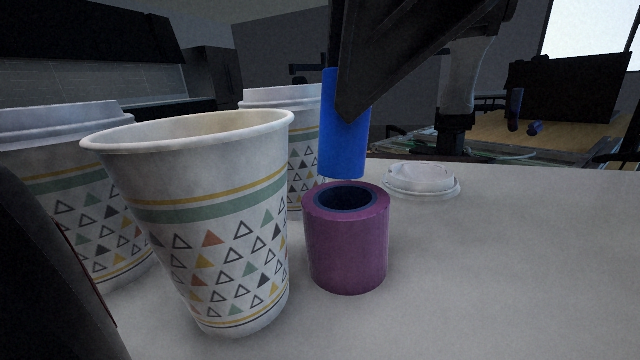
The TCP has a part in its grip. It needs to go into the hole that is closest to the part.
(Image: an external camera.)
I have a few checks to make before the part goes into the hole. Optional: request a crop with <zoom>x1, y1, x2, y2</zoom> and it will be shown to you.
<zoom>260, 60, 420, 220</zoom>
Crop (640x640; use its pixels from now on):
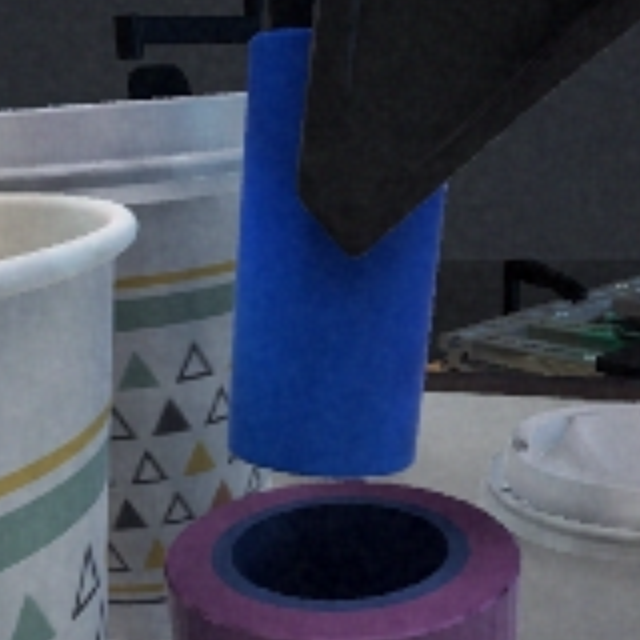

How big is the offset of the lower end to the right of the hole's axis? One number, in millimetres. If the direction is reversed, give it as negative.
-2.4

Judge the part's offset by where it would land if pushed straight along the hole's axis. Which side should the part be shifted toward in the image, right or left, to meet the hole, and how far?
Right, 2.4 mm

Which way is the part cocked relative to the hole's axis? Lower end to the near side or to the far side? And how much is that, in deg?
6° to the near side

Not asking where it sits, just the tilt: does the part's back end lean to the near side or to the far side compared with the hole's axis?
Far side

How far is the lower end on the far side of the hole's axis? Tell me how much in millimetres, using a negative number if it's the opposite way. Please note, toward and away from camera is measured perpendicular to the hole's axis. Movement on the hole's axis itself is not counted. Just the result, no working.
-0.8

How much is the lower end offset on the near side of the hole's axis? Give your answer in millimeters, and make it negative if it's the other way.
0.8

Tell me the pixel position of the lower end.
(320, 452)

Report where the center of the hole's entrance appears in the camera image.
(338, 547)

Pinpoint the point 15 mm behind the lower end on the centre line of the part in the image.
(328, 358)

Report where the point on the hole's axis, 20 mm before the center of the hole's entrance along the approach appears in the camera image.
(334, 433)

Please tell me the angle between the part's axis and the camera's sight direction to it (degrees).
75

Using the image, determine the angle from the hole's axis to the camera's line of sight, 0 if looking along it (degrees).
64

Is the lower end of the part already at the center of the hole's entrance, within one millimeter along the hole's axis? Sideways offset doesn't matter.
No

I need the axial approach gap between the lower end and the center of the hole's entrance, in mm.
17.2

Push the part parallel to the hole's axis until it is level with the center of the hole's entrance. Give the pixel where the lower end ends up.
(324, 549)

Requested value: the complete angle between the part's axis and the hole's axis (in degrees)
9
